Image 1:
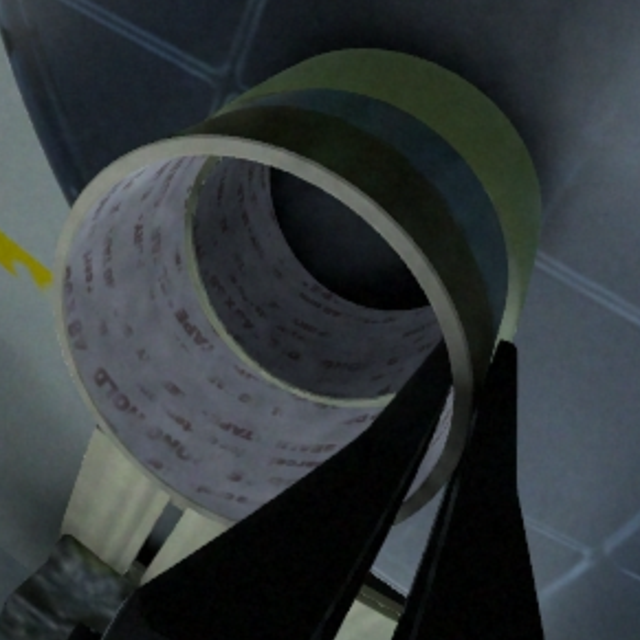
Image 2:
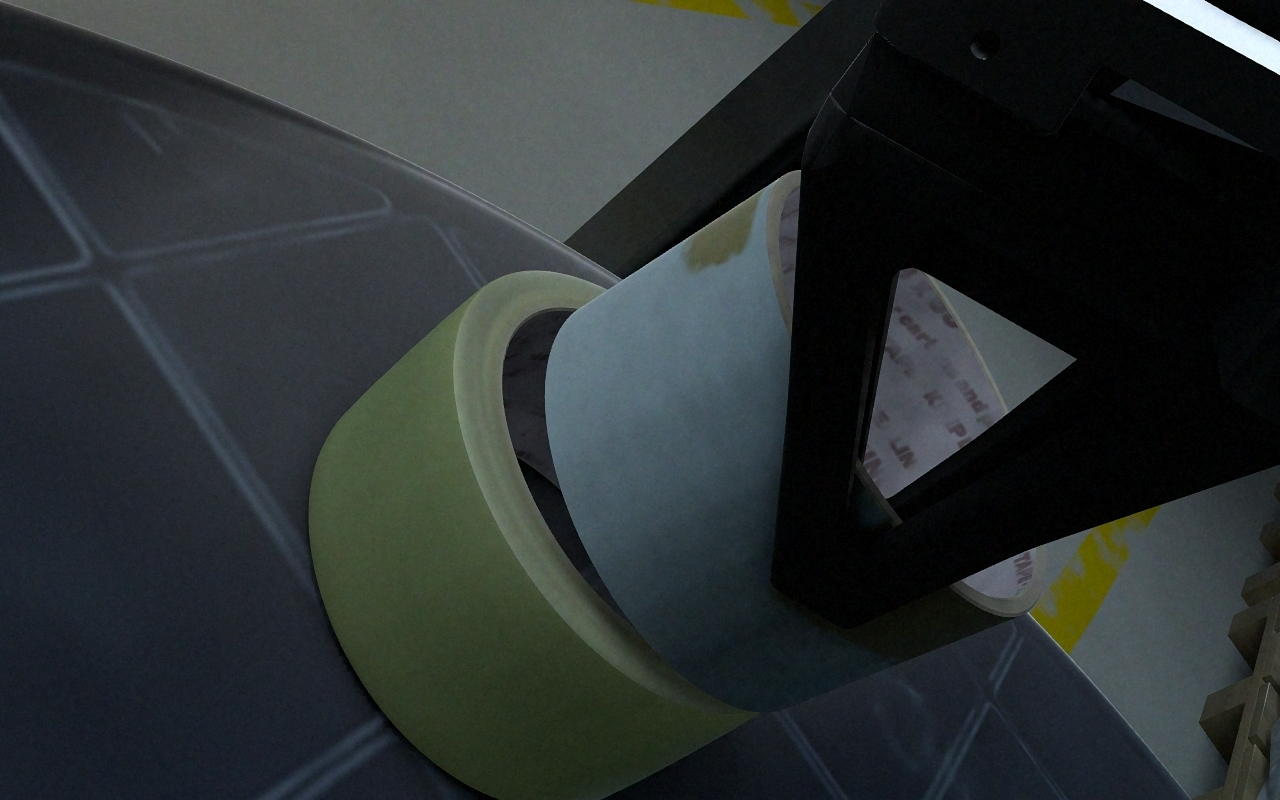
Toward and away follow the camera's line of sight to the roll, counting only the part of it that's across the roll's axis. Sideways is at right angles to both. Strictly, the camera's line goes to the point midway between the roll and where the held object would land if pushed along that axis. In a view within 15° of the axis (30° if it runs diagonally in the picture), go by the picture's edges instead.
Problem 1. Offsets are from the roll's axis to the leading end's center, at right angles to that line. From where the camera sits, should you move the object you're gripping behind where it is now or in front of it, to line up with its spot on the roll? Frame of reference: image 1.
Behind
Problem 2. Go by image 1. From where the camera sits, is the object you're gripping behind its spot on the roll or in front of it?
In front
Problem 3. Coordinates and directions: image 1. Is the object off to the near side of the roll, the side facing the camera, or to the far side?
near
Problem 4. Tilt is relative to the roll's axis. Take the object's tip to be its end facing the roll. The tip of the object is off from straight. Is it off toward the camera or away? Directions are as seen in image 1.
away
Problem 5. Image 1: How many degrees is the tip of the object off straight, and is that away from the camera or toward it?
6°, away from the camera
